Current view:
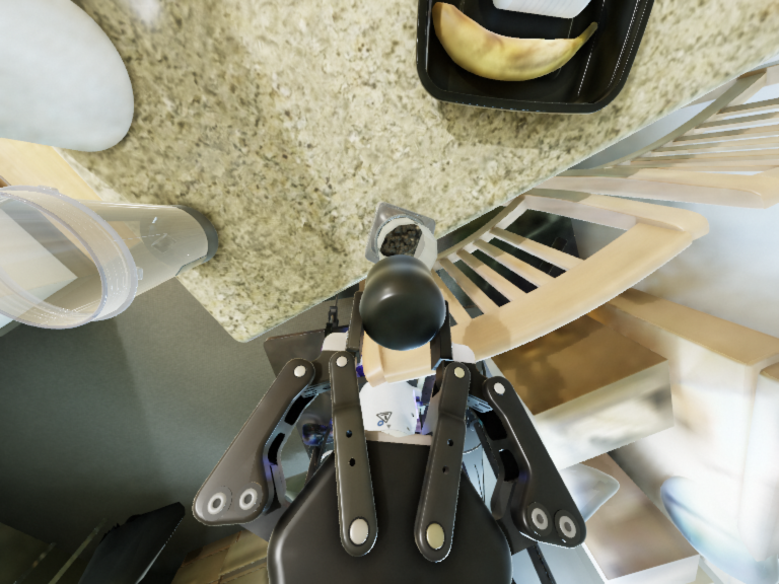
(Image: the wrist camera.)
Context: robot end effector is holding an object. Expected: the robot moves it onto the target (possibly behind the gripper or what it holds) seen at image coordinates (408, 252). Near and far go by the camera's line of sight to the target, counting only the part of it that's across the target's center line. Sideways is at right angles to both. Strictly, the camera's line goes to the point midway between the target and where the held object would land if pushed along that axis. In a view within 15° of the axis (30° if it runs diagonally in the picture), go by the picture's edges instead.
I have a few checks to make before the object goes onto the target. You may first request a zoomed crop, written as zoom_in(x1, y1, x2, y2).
zoom_in(310, 190, 510, 390)
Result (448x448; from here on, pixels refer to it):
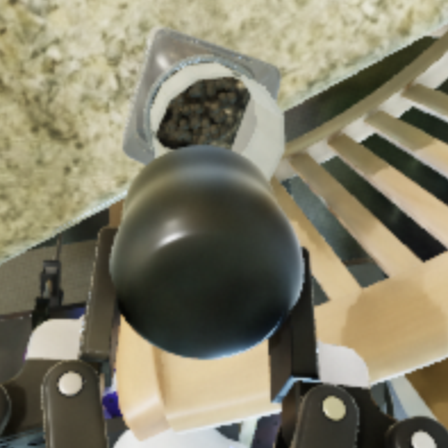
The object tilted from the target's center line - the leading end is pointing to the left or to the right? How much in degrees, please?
6 degrees right
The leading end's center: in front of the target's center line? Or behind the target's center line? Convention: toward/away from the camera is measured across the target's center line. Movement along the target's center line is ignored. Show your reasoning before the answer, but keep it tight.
Leading end at (199, 217), target at (219, 140)
Gap along the axis ≈ 7.2 mm
Pushed straight on, it lands at (197, 209)
Its miss has a component of 54.1 px away from the viewer
Scale that way ≈ 3.11 px/mm
Offset = 54.1 / 3.11 = 17.4 mm
So: Behind
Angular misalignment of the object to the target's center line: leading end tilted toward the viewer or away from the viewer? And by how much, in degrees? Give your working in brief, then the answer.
Leading end at (199, 217)
30 mm back along its center line: (206, 275)
If it were straight, that would be at (211, 258)
The difference has a component of 14.2 px away from the viewer
At about 3.59 px/mm, that's 14.2 / 3.59 = 4.0 mm
Its rear end leans asin(4.0 / 30) = 8° that way, so its leading end points toward the viewer
So: 8 degrees toward
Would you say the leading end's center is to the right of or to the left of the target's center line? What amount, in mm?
14.3 mm left
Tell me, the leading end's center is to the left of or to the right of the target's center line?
Left
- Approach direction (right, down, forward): [-0.06, -0.36, 0.93]
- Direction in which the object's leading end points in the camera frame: [-0.02, -0.51, 0.86]
